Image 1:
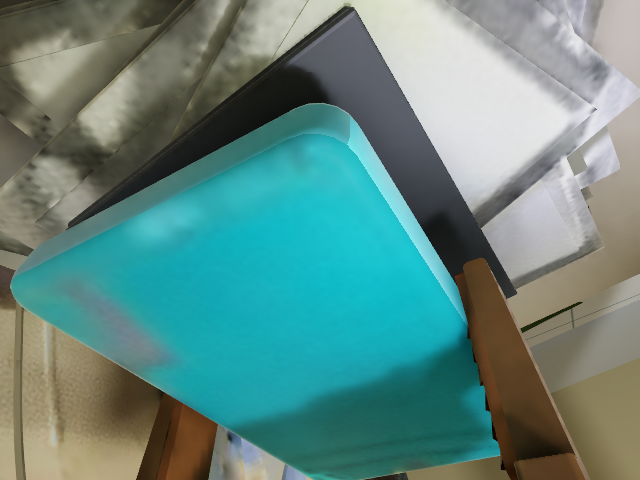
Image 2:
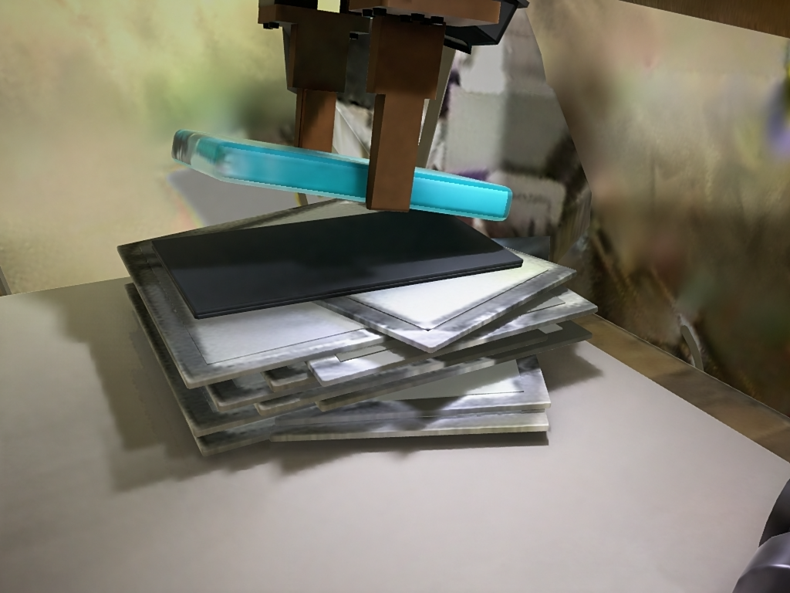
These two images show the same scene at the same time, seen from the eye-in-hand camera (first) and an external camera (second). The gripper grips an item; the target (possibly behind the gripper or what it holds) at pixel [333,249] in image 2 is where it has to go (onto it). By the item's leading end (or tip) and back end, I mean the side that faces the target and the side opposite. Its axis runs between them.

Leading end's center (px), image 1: (323, 340)
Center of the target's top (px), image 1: (351, 272)
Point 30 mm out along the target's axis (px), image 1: (386, 381)
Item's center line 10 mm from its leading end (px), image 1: (321, 379)
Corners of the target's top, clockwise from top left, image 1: (59, 235), (356, 4), (519, 294), (349, 373)
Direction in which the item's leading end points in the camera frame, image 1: [0.05, -0.68, 0.73]
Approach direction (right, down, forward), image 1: [-0.21, -0.75, 0.63]
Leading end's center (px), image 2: (340, 191)
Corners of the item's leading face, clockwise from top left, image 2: (168, 160), (431, 199), (519, 224), (214, 181)
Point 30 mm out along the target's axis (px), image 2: (332, 165)
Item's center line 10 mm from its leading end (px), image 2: (345, 163)
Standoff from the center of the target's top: 17.5 mm
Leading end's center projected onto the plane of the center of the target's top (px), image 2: (340, 238)
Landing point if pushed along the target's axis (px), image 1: (309, 280)
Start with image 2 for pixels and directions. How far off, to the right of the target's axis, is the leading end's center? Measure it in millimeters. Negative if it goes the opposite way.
2.5
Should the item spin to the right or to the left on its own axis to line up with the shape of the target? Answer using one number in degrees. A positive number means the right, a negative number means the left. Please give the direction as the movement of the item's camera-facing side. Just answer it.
1
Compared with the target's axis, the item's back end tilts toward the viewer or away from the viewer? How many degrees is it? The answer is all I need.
13° away
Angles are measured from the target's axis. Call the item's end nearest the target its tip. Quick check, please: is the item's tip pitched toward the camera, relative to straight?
Yes
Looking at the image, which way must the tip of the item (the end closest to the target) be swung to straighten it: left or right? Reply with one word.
right
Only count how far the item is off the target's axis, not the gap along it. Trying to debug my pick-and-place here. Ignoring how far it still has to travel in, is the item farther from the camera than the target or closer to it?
Farther
